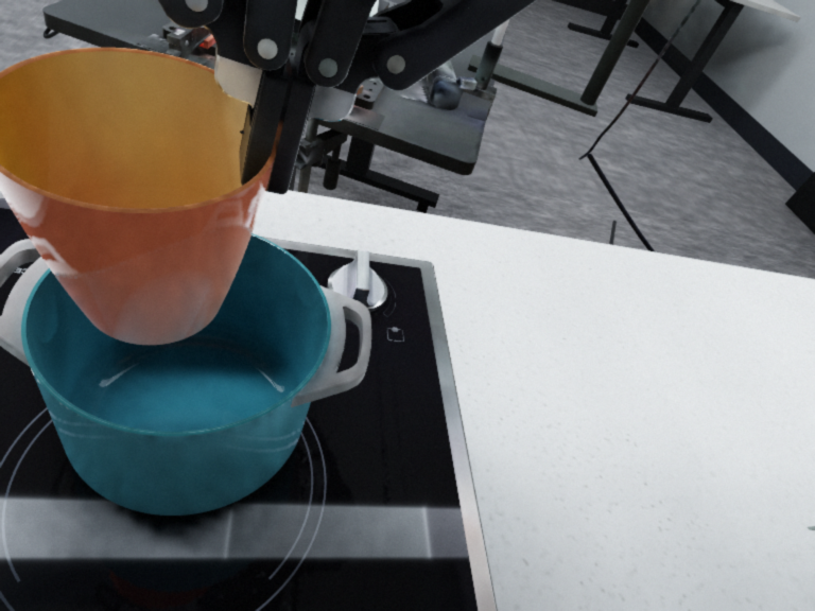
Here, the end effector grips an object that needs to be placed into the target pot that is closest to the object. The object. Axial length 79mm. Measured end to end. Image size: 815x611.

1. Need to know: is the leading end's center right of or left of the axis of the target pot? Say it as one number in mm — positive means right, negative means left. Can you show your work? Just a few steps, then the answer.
Leading end at (155, 294), target pot at (190, 309)
Gap along the axis ≈ 4.3 mm
Pushed straight in, it lands at (156, 302)
Its miss has a component of 34.0 px left
Scale that way ≈ 2.71 px/mm
Offset = 34.0 / 2.71 = 12.5 mm
Answer: -12.5

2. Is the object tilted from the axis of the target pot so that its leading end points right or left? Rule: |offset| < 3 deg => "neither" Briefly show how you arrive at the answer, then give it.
Leading end at (155, 294)
50 mm back along its center line: (145, 196)
If it were straight, that would be at (148, 189)
The difference has a component of 2.8 px left
At about 3.36 px/mm, that's 2.8 / 3.36 = 0.8 mm
Its upper end leans asin(0.8 / 50) = 1° that way, so its leading end points right
Answer: neither

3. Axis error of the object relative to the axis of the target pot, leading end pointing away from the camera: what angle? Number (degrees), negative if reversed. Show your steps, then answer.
If it were straight, the object would be seen about 44° from end-on
It's seen about 40° from end-on
Its upper end leans 44 - 40 = 4° toward the camera, so its leading end points away from the camera
Answer: 4

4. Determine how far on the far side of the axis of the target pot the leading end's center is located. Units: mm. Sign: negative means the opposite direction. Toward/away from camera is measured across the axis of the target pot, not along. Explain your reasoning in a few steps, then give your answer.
Leading end at (155, 294), target pot at (190, 309)
Gap along the axis ≈ 4.3 mm
Pushed straight in, it lands at (156, 302)
Its miss has a component of 9.0 px away from the camera
Scale that way ≈ 1.82 px/mm
Offset = 9.0 / 1.82 = 4.9 mm
Answer: 4.9
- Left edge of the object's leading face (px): (82, 297)
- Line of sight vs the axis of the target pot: 43 deg
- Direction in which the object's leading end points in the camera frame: [-0.27, 0.63, 0.73]
